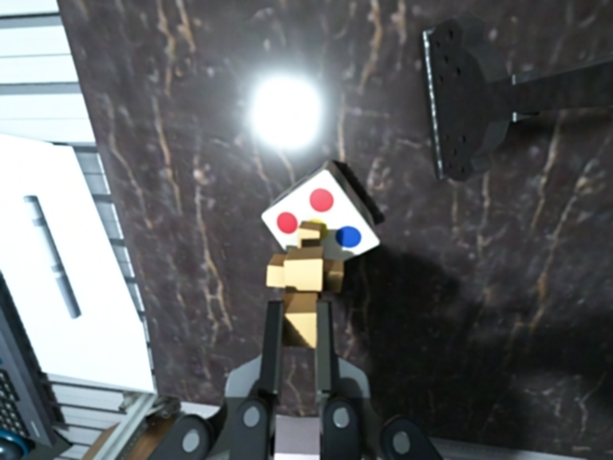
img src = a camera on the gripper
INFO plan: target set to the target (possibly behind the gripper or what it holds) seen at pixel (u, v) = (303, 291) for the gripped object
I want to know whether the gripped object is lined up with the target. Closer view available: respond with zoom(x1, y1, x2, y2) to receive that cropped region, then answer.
zoom(220, 230, 370, 380)
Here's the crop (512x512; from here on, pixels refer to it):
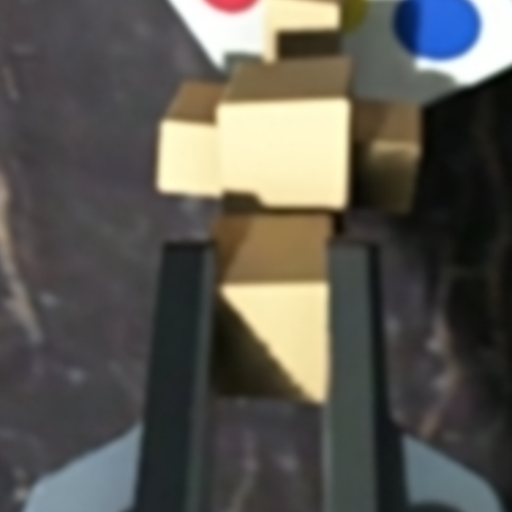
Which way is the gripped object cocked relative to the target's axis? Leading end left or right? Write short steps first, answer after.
Leading end at (271,270)
10 mm back along its center line: (269,321)
If it were straight, that would be at (260,318)
The difference has a component of 9.2 px right
At about 7.43 px/mm, that's 9.2 / 7.43 = 1.2 mm
Its tail end leans asin(1.2 / 10) = 7° that way, so its leading end points left
Answer: left
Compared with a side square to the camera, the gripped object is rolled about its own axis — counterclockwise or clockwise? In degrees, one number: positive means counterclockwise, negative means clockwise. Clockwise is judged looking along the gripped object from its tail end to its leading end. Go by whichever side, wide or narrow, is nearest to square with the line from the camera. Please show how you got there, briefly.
Across its leading end, its midline runs from (211,272) to (332,269)
Square to the camera, that would run from (211,267) to (332,273)
So it's rolled about 5° counterclockwise
Answer: 5
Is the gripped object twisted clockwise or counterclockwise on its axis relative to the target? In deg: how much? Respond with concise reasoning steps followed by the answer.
Across its leading end, its midline runs from (211,272) to (332,269)
Matched to the target, that would run from (211,270) to (332,270)
So it's rolled about 2° counterclockwise
Answer: 2° counterclockwise
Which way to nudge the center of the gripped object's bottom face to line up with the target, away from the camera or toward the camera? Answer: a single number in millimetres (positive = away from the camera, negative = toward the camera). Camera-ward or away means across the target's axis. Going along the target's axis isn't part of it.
-8.8
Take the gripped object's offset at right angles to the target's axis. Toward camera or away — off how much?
8.8 mm away from the camera.
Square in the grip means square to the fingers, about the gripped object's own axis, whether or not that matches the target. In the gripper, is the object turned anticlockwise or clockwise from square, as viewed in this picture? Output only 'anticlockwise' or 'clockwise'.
anticlockwise
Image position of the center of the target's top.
(282,210)
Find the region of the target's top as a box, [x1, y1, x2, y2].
[217, 101, 348, 312]
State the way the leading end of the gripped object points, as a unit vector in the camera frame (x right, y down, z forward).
[0.01, -0.41, 0.91]
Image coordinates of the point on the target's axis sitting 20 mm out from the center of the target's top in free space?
(260,304)
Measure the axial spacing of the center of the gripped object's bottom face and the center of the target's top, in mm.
2.4
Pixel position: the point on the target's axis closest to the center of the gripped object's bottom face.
(280,220)
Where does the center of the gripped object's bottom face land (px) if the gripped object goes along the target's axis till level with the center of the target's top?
(274,260)
